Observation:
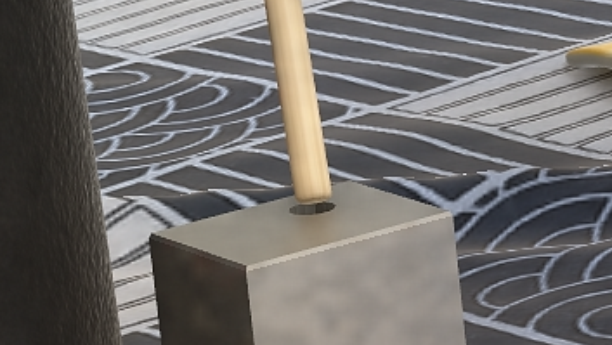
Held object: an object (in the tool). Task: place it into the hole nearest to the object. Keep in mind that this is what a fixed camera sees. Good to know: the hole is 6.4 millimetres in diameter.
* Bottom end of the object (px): (314, 200)
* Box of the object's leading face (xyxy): [296, 196, 332, 205]
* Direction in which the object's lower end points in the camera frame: [0.14, 0.97, -0.19]
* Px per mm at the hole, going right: 7.5

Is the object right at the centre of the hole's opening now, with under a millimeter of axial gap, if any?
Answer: Yes
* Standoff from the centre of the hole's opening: 1.0 mm
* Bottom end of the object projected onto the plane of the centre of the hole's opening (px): (315, 207)
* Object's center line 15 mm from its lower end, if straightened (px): (302, 92)

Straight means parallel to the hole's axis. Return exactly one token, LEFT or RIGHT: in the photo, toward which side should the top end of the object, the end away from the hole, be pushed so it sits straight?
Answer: RIGHT

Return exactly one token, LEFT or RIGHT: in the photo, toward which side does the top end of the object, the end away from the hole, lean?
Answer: LEFT

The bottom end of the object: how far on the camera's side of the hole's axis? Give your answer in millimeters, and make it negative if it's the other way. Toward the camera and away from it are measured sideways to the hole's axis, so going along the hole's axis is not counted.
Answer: -0.2

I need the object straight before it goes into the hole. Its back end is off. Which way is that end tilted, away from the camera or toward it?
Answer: Away from the camera.

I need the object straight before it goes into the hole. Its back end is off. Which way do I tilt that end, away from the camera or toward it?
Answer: Toward the camera.
